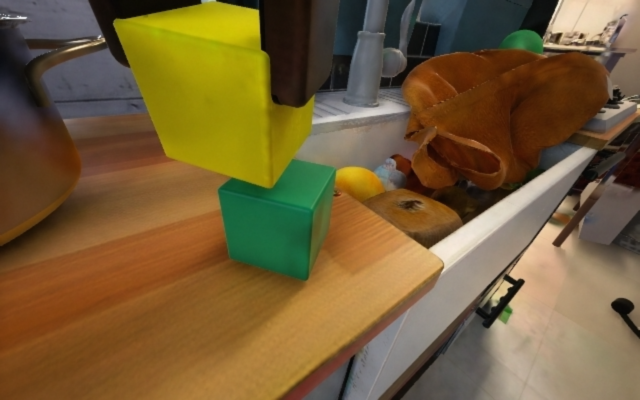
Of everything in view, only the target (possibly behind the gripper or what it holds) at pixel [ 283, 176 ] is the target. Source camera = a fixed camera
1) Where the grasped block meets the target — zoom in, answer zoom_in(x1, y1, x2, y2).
zoom_in(80, 0, 380, 300)
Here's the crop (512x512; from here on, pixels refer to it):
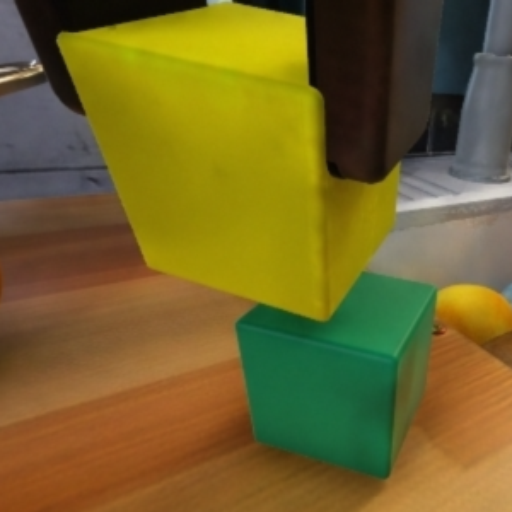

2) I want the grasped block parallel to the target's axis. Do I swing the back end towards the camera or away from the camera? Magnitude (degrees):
away, 12.5°

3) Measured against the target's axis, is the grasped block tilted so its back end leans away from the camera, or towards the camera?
towards

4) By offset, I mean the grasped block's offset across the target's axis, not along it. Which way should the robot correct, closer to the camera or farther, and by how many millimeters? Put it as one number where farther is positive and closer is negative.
+1.0 mm

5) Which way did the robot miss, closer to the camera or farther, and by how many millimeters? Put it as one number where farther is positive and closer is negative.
-1.0 mm
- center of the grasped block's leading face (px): [284, 246]
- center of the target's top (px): [346, 300]
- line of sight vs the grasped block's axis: 56.3°
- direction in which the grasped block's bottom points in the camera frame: [-0.11, 0.69, 0.71]
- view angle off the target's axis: 61.6°
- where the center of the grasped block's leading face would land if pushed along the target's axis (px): [290, 304]
